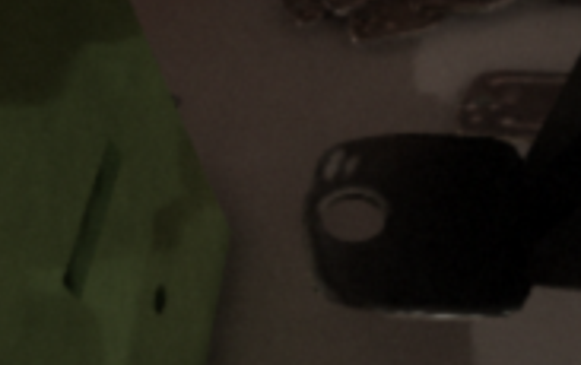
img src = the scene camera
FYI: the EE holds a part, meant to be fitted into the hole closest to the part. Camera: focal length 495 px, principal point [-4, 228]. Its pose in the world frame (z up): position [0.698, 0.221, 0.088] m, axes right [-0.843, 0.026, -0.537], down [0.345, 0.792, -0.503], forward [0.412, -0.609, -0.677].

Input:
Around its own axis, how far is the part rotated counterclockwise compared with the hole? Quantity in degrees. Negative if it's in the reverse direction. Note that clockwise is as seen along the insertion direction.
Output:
9.3
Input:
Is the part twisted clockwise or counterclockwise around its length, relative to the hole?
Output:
counterclockwise
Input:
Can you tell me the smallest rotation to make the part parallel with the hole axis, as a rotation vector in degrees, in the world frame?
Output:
[2, 5, -2]
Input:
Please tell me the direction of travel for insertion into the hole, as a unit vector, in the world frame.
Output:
[0.90, -0.43, 0.00]
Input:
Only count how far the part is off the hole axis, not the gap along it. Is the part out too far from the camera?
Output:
Yes
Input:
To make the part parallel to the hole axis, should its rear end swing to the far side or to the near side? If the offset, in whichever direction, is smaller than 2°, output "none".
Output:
near side
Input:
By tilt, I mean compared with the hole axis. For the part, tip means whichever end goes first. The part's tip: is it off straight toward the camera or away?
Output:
Toward, by 5.4°.
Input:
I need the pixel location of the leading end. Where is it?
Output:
[301, 217]
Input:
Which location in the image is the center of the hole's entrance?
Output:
[95, 215]
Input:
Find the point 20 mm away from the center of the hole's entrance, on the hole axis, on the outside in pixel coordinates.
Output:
[226, 217]
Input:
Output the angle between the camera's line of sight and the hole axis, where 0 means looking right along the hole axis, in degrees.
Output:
61.7
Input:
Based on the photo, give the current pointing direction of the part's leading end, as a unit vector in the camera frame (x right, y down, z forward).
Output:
[-0.83, -0.05, 0.56]
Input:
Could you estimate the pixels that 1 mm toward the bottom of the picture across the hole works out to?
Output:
6.1
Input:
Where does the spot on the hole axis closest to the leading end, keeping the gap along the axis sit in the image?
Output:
[297, 218]
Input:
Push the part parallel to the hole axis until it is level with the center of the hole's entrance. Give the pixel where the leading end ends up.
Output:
[104, 214]
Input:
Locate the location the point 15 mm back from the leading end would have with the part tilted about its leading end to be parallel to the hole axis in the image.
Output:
[456, 220]
